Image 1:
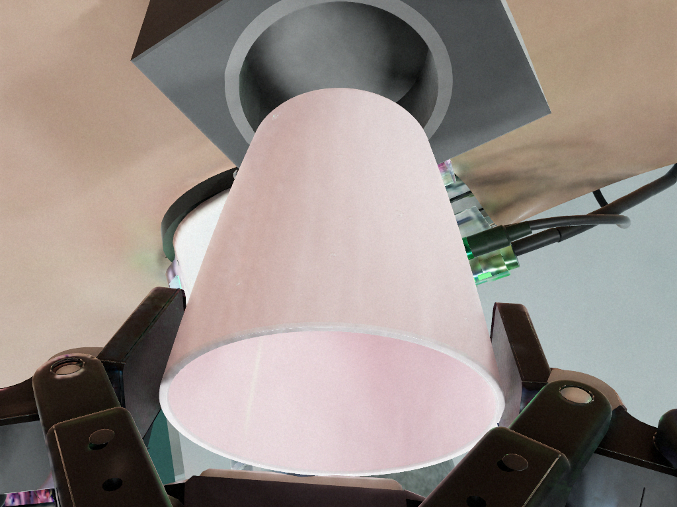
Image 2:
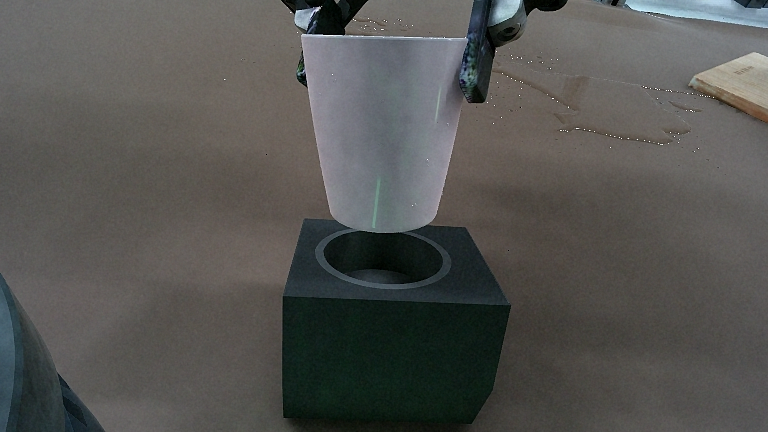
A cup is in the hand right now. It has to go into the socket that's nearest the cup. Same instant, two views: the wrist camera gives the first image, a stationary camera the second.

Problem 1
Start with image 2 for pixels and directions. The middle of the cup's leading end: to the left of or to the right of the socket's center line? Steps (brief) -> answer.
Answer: Leading end at [383, 213], socket at [383, 253]
Gap along the axis ≈ 24.9 mm
Pushed straight in, it lands at [379, 256]
Its miss has a component of 3.7 px left
Scale that way ≈ 1.86 px/mm
Offset = 3.7 / 1.86 = 2.0 mm
So: left
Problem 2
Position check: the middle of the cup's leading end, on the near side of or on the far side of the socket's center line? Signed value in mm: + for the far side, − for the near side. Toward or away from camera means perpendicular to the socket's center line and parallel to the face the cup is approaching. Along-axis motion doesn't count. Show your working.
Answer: Image 2: leading end at [383, 213], socket at [383, 253]
Image 1: leading end at [340, 157], socket at [338, 95]
Let g be the gap along the axis, d the offset away from image 2's camera, and s the offset to the right in image 2
s ≈ -2.0 mm
In image 2 it looks 20.6 mm out along the axis: 0.9 g + 0.44 d = 20.6
In image 1 it looks 18.2 mm out along the axis: 0.58 g - 0.74 d - 0.33 s = 18.2
Solving: g = 24.9 mm, d = -4.2 mm
So: -4.2
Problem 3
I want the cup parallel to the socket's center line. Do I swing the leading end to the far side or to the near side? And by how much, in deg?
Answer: 0 degrees
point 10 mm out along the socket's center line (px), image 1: [339, 114]
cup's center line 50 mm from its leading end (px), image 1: [336, 291]
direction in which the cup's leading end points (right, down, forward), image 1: [0.03, -0.78, 0.62]
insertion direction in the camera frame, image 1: [-0.03, -0.76, 0.65]
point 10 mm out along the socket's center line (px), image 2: [384, 237]
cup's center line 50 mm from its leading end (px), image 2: [385, 114]
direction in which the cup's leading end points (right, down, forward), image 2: [-0.02, 0.93, 0.37]
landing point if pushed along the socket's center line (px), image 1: [338, 107]
